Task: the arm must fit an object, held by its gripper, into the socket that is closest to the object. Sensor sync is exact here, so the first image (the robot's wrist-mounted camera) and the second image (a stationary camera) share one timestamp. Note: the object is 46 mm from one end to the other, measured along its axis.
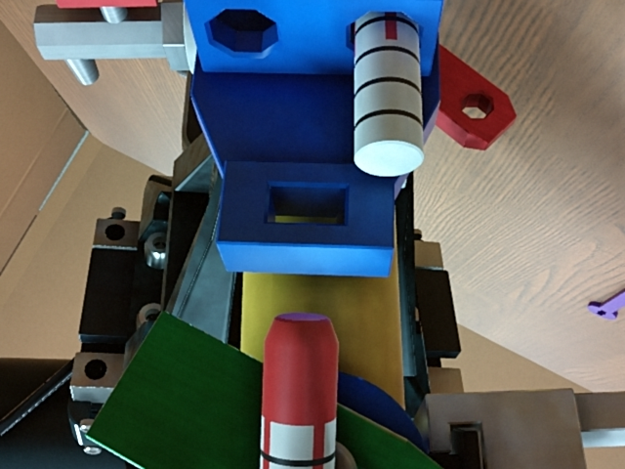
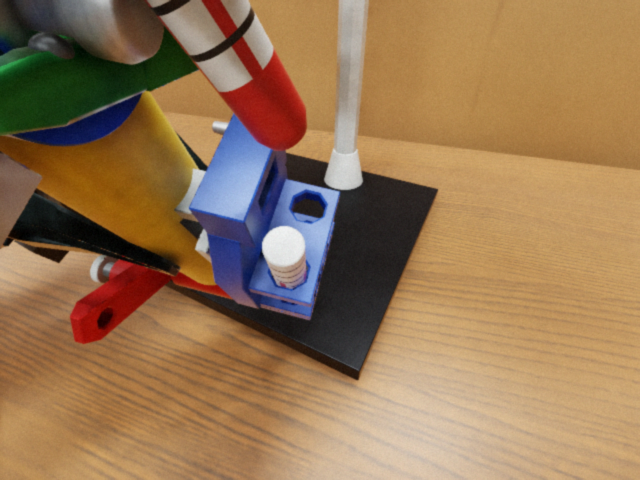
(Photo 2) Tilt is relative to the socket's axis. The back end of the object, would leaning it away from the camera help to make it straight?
No

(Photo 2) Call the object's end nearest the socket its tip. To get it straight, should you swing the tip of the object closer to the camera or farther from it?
farther

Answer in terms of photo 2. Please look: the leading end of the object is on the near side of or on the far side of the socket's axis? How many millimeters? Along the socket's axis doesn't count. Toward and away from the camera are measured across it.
Near side, 9 mm

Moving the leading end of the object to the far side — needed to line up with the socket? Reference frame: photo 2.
Yes

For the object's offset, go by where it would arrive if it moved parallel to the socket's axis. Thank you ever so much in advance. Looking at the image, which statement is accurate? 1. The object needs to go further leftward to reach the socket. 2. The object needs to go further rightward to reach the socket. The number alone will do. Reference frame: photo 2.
2

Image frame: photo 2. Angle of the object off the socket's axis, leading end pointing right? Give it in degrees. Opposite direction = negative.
24
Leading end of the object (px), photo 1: (302, 316)
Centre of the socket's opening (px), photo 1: (244, 34)
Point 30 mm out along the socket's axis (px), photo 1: (227, 225)
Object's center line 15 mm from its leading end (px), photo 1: (298, 439)
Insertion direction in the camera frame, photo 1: [0.03, -0.92, 0.40]
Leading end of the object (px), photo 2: (288, 135)
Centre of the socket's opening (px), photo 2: (308, 206)
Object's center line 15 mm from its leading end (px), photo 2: (226, 42)
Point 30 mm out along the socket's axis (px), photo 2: (307, 137)
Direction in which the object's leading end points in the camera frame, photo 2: [0.40, 0.45, 0.80]
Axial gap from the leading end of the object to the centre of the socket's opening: 42 mm
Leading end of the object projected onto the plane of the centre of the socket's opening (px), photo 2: (298, 236)
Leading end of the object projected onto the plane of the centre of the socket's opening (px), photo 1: (313, 36)
